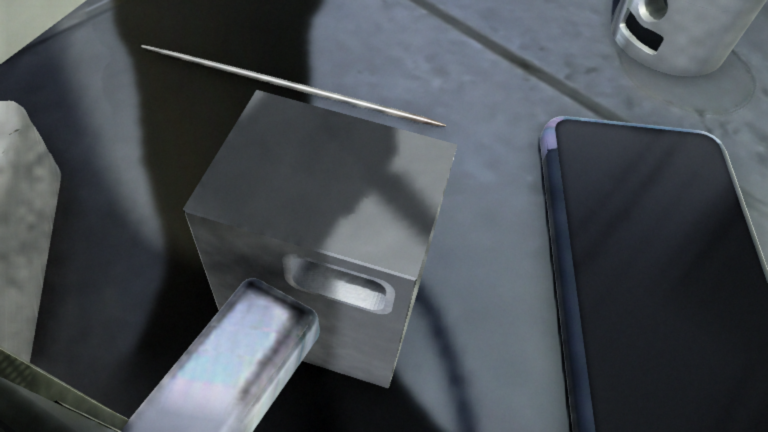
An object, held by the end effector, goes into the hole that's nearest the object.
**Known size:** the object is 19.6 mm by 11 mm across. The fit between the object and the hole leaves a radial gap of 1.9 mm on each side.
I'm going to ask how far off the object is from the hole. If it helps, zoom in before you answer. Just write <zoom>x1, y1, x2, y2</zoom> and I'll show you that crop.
<zoom>120, 82, 470, 432</zoom>
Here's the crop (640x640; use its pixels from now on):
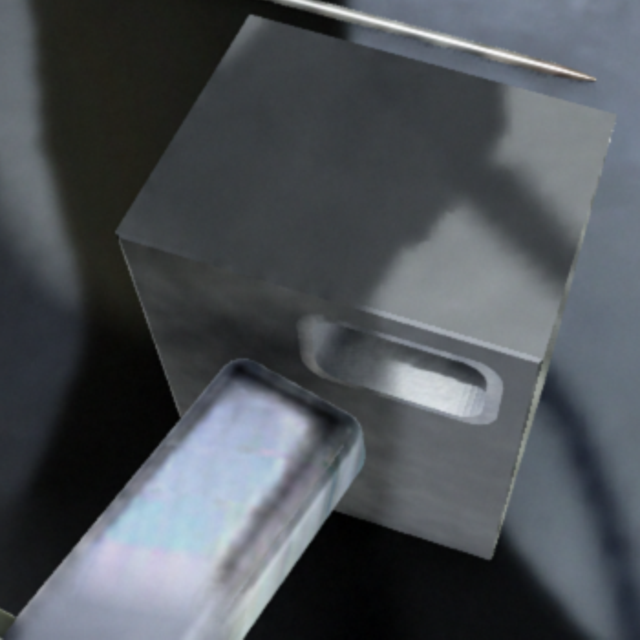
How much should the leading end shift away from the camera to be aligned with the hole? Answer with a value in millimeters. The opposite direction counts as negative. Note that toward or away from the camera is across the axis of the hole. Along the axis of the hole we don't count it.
2.7
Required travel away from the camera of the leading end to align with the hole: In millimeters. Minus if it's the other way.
2.7
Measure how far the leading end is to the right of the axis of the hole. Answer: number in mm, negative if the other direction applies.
-9.3
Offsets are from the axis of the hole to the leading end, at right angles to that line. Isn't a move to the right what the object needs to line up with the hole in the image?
Yes
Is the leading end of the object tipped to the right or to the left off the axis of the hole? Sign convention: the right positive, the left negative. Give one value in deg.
13
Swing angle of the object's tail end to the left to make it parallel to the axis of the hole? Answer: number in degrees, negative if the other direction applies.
-13
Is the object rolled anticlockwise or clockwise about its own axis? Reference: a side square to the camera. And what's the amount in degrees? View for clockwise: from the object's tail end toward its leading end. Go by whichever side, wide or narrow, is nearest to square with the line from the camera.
22 degrees anticlockwise
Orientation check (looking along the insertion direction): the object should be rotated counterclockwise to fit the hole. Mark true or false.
False
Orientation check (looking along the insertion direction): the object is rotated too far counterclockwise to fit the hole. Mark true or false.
True
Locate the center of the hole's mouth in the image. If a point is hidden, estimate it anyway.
[398, 371]
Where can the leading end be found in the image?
[306, 400]
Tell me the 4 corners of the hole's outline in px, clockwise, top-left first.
[310, 316], [489, 370], [480, 422], [316, 372]
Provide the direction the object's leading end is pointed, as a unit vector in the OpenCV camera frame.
[0.50, -0.70, 0.51]
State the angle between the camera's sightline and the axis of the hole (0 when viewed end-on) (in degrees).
64
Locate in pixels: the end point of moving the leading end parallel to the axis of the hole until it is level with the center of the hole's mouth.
[334, 335]
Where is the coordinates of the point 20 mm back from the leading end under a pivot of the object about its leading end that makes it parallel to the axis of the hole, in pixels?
[238, 554]
